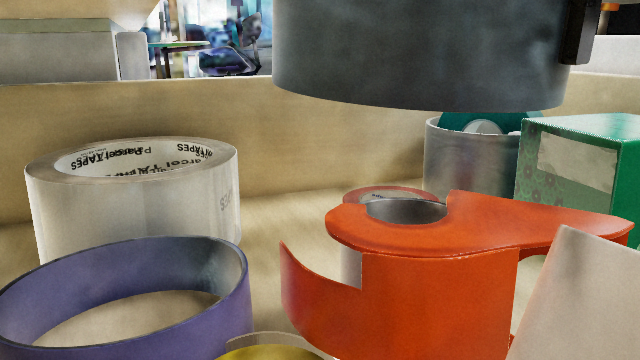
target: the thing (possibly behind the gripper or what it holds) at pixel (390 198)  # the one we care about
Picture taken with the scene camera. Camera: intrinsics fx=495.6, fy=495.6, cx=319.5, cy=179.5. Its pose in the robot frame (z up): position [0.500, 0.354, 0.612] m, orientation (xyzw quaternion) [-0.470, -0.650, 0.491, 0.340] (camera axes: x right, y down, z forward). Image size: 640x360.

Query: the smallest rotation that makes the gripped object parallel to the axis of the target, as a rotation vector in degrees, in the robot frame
[4, 0, 0]

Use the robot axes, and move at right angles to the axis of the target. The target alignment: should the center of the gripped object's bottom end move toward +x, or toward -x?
-x

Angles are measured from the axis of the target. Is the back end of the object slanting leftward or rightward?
It slants rightward.

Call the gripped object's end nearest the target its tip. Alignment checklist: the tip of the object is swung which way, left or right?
left

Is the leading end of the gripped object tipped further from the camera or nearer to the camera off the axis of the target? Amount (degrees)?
further, 1°

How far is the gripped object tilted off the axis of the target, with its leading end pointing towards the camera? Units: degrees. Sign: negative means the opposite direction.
-1

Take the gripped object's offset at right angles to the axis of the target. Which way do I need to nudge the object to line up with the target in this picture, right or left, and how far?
Left, 9.1 mm

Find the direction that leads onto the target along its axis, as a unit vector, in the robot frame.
[0.00, 0.00, -1.00]

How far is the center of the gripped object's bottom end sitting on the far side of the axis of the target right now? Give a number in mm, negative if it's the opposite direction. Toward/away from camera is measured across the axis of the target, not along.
-7.0

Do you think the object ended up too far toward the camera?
Yes
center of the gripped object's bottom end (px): (411, 87)
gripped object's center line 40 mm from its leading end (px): (419, 2)
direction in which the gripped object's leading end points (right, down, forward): [-0.05, 0.95, 0.31]

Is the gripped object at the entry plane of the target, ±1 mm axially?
no
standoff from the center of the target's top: 61.9 mm
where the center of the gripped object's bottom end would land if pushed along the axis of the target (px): (407, 203)
